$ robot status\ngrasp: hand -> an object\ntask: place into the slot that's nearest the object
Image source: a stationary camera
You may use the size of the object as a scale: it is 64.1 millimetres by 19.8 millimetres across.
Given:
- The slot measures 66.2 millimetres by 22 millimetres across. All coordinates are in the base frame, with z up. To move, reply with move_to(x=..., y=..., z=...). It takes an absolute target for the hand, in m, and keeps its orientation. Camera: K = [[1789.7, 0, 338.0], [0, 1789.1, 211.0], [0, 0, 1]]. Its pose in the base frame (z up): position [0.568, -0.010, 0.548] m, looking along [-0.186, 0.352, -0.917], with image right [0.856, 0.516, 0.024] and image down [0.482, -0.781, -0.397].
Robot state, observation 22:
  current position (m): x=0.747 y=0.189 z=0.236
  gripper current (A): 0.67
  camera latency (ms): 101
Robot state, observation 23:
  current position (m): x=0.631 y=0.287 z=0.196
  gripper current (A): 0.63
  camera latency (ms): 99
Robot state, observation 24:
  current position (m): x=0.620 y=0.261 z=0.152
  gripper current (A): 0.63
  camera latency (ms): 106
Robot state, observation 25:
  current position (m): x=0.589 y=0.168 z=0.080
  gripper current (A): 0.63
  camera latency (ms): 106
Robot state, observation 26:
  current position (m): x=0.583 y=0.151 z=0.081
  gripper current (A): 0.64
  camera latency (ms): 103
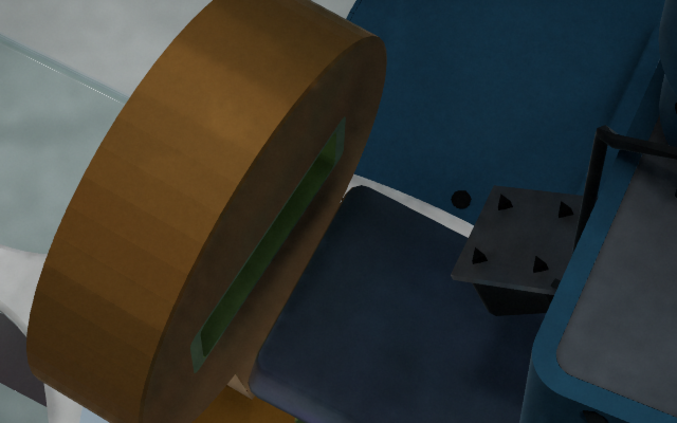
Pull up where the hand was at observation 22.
x=0.747 y=0.189 z=0.236
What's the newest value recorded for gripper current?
0.64 A
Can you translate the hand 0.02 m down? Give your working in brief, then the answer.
Now at x=0.583 y=0.151 z=0.081
Move by x=0.000 y=0.000 z=-0.020
x: 0.583 + 0.000 = 0.583
y: 0.151 + 0.000 = 0.151
z: 0.081 - 0.020 = 0.061
So: move_to(x=0.583, y=0.151, z=0.061)
